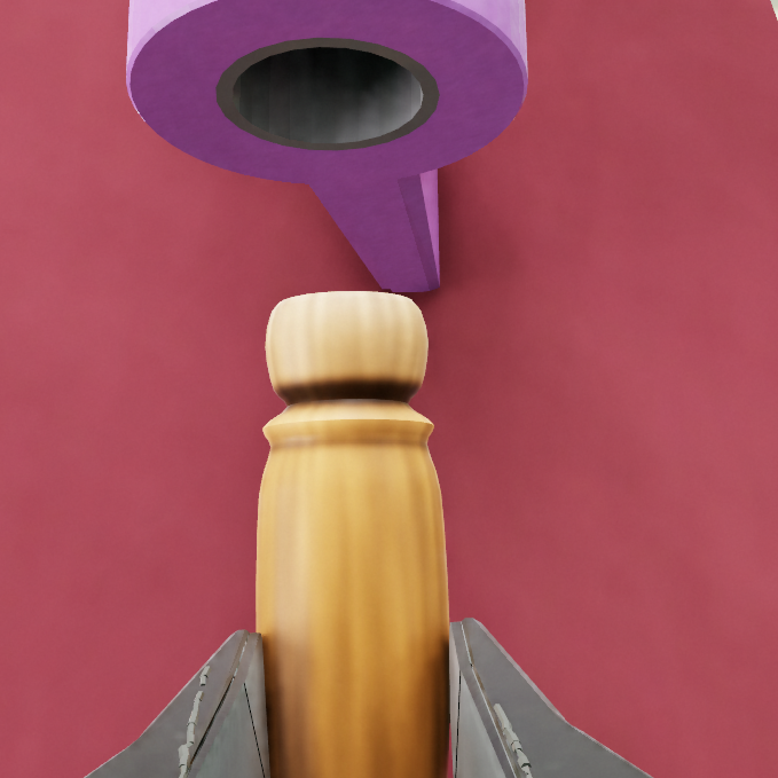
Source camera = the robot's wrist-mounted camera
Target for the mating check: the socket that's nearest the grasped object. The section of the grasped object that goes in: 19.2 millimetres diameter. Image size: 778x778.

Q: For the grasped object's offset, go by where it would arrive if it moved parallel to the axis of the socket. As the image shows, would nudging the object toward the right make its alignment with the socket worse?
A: Yes
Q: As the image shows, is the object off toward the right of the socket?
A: Yes
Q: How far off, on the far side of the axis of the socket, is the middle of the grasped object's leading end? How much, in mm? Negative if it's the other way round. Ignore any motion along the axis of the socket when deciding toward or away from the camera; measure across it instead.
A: -8.2
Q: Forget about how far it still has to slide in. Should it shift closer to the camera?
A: No
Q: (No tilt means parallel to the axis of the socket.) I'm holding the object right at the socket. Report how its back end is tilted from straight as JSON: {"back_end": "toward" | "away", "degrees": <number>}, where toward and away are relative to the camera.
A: {"back_end": "away", "degrees": 10}
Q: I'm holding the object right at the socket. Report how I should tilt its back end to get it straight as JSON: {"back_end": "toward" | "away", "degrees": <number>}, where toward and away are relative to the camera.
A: {"back_end": "toward", "degrees": 10}
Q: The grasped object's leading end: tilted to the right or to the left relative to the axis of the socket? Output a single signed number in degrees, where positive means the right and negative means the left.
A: -1
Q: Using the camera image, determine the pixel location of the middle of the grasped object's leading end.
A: (345, 301)
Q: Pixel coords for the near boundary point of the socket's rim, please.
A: (327, 46)
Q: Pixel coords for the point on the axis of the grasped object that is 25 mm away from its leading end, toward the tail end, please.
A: (349, 521)
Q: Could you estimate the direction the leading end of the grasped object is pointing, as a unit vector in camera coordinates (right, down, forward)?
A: [-0.02, -1.00, 0.09]
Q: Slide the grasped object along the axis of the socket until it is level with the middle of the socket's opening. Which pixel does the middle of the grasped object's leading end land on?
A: (345, 64)
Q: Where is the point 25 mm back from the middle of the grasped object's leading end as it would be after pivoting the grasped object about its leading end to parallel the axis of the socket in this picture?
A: (345, 517)
